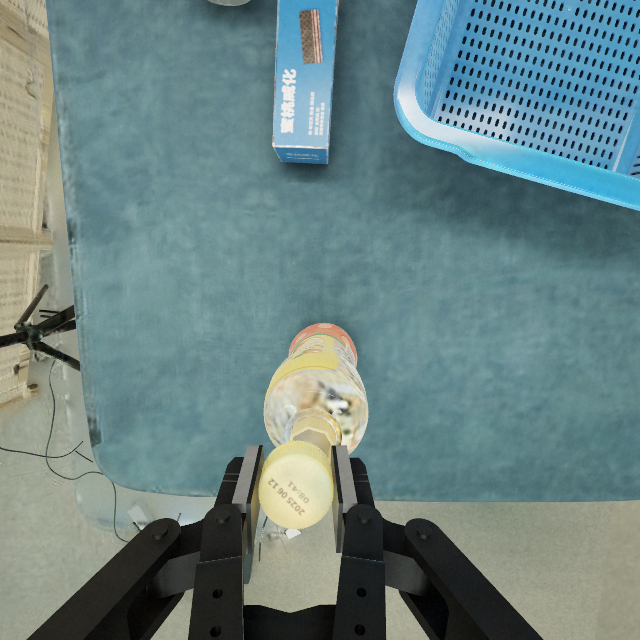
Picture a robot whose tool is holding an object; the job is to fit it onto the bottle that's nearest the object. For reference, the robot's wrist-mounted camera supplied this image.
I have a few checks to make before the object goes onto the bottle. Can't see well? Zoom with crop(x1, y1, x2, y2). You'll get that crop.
crop(230, 370, 400, 540)
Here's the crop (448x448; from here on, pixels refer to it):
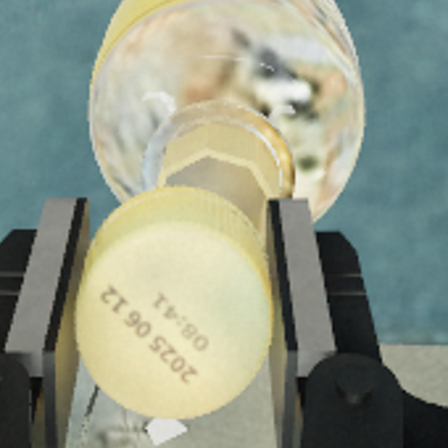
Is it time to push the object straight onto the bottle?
No. Tilt the object's back end 3° to the left and 9° further from the camera, pivoting on its leading end. Shift the object 4.6 mm to the right and 1.9 mm further from the camera. Then slide it straight on.
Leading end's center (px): [176, 277]
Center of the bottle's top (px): [213, 210]
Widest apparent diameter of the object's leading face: 187 px
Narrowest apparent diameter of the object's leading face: 183 px
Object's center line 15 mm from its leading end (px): [174, 319]
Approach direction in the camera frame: [0.04, -0.15, 0.99]
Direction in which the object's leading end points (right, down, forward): [-0.03, -0.01, 1.00]
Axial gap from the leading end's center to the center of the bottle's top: 28.0 mm
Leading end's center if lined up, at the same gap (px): [202, 292]
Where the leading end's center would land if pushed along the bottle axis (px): [191, 198]
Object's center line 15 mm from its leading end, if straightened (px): [166, 332]
